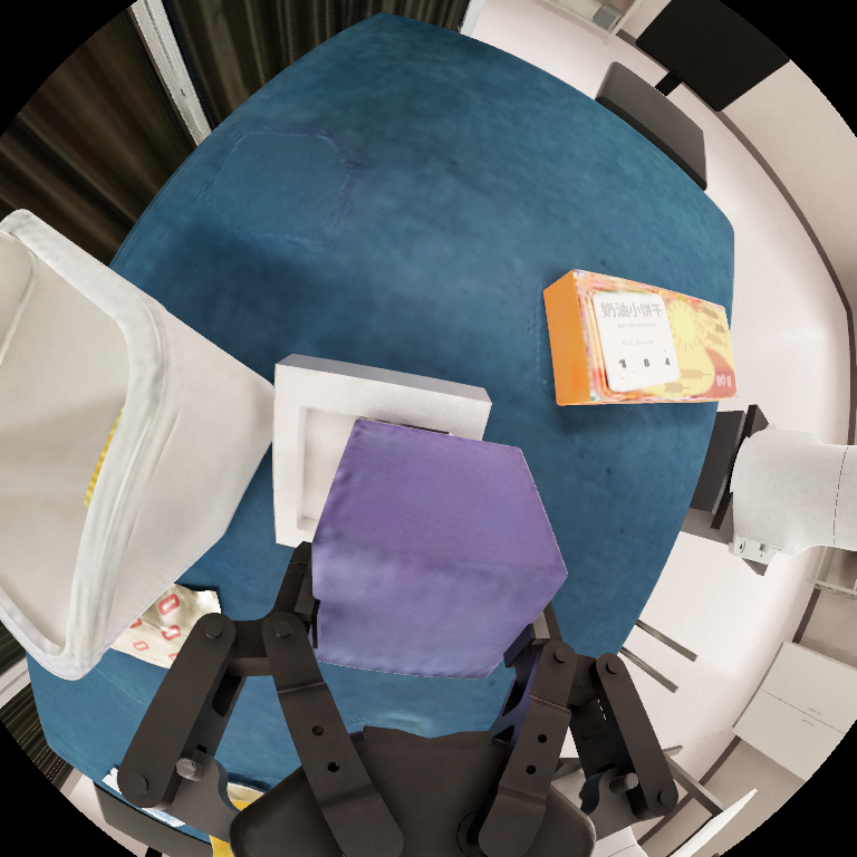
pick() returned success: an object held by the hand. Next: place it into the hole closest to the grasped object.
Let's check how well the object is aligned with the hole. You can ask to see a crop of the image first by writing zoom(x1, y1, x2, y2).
zoom(190, 250, 690, 750)
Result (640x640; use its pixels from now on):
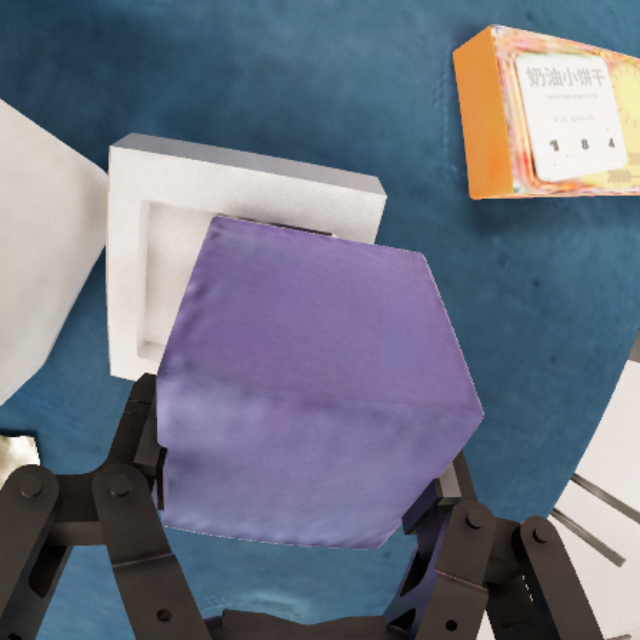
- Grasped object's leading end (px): x=299, y=319
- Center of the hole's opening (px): x=225, y=303
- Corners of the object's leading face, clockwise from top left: x=215, y=212, x=424, y=251, x=363, y=396, x=197, y=371
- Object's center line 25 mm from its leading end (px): x=299, y=369
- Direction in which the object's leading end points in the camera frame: [0.00, -0.47, 0.88]
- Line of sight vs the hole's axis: 34 degrees
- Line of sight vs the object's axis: 39 degrees
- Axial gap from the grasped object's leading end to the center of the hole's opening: 11.3 mm
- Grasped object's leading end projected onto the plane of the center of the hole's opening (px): x=299, y=302
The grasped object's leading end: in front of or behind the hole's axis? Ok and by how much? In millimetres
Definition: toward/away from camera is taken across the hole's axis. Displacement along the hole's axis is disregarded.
5.2 mm in front
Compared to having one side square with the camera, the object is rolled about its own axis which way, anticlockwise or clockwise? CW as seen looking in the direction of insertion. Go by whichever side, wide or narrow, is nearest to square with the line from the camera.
Clockwise
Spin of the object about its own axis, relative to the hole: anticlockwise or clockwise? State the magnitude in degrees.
1 degree clockwise
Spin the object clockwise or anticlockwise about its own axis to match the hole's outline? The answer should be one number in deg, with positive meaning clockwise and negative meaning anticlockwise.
-1
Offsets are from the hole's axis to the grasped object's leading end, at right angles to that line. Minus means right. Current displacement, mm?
-28.2 mm
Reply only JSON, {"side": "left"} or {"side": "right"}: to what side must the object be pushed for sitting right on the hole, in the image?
{"side": "left"}
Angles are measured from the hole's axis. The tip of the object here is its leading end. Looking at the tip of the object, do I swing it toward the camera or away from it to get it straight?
Away
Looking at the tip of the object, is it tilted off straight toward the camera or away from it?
Toward
